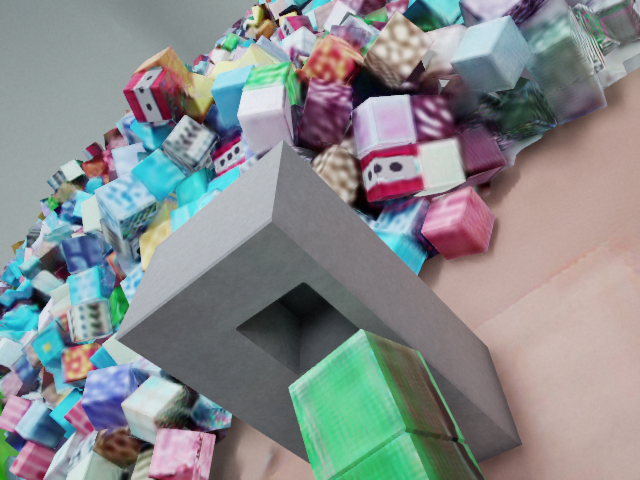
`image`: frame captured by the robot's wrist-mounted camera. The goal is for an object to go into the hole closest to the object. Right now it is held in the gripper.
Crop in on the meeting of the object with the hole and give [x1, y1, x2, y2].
[130, 90, 520, 480]
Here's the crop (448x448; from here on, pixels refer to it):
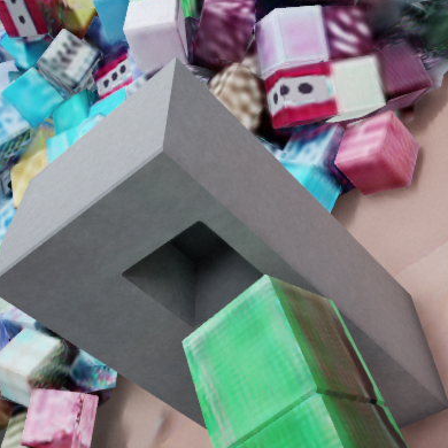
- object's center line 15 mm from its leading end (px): (291, 400)
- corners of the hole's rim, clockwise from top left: (119, 274), (199, 219), (271, 281), (192, 327)
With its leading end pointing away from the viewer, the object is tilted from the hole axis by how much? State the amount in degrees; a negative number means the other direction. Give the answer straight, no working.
-10.8
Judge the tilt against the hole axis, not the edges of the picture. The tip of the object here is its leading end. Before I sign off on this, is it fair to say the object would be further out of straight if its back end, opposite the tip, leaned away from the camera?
Yes
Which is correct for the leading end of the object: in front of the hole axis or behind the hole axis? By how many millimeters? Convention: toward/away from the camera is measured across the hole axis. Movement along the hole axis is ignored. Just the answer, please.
in front, 6.5 mm
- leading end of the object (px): (258, 319)
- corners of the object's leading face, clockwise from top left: (179, 341), (264, 272), (333, 298), (253, 358)
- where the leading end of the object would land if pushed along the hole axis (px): (254, 253)
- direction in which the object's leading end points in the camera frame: [-0.29, -0.68, 0.67]
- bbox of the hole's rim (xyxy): [119, 219, 271, 327]
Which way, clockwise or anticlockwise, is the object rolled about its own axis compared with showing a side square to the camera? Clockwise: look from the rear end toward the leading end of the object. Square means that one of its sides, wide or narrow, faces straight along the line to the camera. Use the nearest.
anticlockwise
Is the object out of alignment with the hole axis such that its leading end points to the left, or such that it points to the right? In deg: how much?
left, 17.3°
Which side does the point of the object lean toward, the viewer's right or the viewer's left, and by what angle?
The viewer's left, 17.3°
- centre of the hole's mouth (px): (195, 277)
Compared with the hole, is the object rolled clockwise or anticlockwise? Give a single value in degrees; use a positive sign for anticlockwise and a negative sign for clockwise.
4.5
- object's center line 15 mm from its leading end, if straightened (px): (263, 395)
